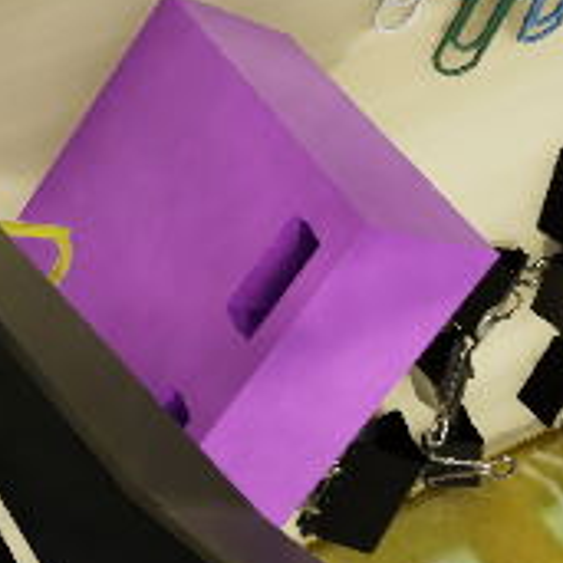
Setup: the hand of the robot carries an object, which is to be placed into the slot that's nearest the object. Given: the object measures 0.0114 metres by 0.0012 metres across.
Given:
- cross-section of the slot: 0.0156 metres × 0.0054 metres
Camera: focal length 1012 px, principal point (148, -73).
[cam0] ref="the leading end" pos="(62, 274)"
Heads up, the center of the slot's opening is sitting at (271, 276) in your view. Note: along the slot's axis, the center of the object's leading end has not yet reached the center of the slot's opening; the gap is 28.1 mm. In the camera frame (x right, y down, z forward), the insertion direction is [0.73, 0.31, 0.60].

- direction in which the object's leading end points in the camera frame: [0.67, 0.27, 0.69]
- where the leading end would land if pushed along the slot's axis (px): (253, 299)
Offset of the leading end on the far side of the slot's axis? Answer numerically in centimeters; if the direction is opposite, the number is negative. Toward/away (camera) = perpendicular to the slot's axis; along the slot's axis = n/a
0.23
